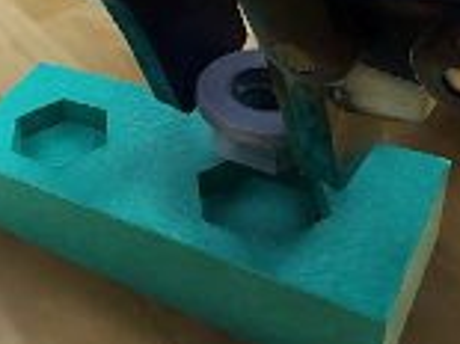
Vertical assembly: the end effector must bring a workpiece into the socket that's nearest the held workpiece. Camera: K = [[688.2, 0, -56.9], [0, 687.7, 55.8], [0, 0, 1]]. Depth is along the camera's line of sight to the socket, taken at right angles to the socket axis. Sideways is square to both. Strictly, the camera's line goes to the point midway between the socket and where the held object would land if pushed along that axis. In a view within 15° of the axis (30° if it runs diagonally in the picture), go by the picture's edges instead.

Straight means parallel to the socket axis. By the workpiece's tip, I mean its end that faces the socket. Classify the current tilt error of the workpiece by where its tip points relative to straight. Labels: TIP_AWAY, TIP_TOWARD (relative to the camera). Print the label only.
TIP_AWAY

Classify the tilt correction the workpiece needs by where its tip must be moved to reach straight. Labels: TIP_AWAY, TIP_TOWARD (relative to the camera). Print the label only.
TIP_TOWARD

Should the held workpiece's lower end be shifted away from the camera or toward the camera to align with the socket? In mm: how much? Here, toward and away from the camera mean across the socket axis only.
8.0 mm toward
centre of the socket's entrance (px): (260, 194)
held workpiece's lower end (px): (263, 135)
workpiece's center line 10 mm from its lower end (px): (265, 95)
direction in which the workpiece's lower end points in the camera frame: [0.23, 0.79, 0.57]
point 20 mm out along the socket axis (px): (259, 110)
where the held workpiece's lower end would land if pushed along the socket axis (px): (263, 165)
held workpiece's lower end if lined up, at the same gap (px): (260, 163)
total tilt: 4 deg
